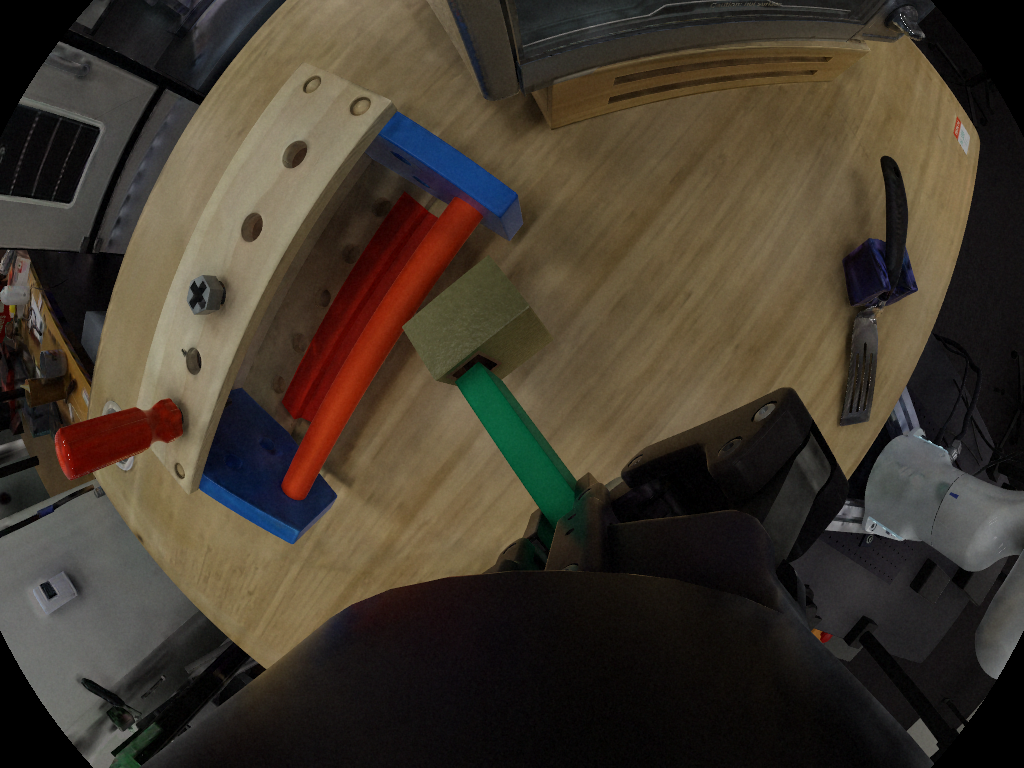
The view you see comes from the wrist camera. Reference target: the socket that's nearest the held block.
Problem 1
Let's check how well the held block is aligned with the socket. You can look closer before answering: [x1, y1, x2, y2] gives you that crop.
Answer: [430, 320, 650, 540]
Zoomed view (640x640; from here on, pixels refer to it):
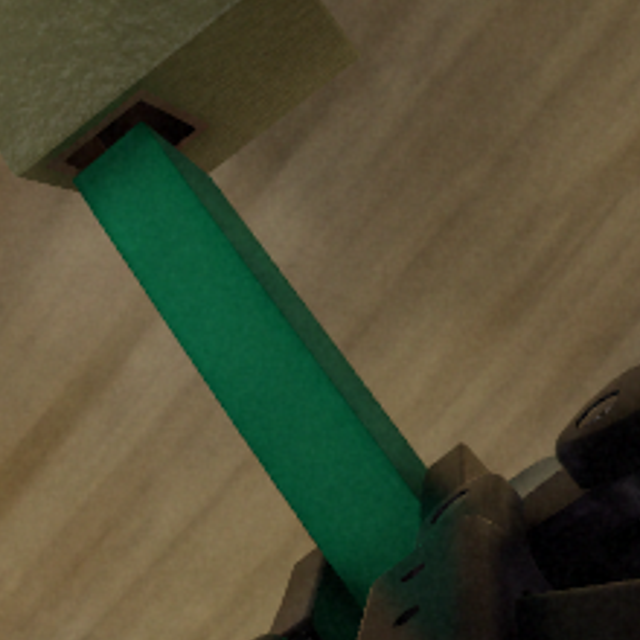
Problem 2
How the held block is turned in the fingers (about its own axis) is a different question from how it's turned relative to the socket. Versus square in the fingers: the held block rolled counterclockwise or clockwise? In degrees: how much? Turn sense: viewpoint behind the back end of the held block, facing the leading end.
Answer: Clockwise, 1°
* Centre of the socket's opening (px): [133, 144]
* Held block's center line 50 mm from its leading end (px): [311, 414]
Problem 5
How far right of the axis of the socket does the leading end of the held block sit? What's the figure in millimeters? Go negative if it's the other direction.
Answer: -1.6
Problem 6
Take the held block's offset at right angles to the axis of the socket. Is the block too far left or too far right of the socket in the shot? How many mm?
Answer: Left, 1.6 mm
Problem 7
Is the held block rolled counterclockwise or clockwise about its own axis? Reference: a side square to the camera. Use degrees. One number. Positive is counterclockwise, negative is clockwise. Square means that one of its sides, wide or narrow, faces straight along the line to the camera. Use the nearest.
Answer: 10
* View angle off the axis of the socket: 72°
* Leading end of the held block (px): [144, 177]
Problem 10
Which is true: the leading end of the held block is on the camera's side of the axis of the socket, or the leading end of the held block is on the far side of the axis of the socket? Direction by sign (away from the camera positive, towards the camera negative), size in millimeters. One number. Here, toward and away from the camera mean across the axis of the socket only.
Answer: 4.9
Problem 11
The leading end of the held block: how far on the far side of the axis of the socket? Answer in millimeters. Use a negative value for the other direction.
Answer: 4.9
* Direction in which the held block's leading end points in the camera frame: [-0.53, -0.71, 0.46]
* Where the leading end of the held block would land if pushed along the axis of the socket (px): [130, 157]
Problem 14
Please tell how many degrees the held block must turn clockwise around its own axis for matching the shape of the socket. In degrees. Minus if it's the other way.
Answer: -2
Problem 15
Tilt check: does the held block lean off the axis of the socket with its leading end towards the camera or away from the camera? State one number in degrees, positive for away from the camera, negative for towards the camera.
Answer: 14
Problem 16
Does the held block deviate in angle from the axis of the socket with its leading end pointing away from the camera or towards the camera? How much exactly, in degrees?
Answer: Away, 14°
